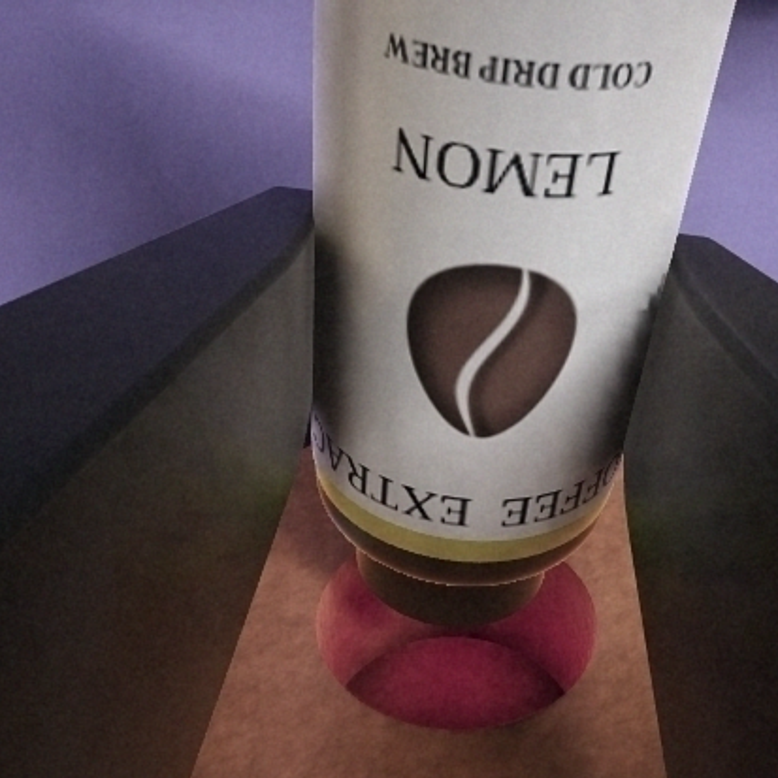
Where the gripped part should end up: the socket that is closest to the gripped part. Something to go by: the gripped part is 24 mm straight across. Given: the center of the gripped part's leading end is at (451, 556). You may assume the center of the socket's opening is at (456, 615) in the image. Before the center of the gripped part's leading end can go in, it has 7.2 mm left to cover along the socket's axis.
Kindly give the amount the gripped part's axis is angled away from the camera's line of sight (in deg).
46 degrees
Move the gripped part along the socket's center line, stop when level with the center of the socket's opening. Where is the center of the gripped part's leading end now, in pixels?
(449, 615)
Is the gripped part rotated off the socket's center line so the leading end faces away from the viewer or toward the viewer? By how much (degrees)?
away, 1 degree
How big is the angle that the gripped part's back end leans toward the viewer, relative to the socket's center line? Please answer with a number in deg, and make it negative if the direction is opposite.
1
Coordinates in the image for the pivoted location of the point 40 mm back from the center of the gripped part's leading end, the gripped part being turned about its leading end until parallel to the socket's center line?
(461, 79)
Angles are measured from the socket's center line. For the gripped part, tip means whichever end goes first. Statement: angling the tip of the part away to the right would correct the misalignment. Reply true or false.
true
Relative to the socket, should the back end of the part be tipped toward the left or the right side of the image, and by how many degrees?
Toward the left side, 4 degrees
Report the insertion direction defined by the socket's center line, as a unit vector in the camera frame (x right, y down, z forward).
[-0.01, 0.78, 0.63]
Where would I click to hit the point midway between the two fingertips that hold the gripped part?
(499, 255)
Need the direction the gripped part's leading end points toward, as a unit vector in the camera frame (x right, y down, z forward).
[-0.08, 0.76, 0.64]
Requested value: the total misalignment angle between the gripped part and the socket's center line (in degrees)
4 degrees
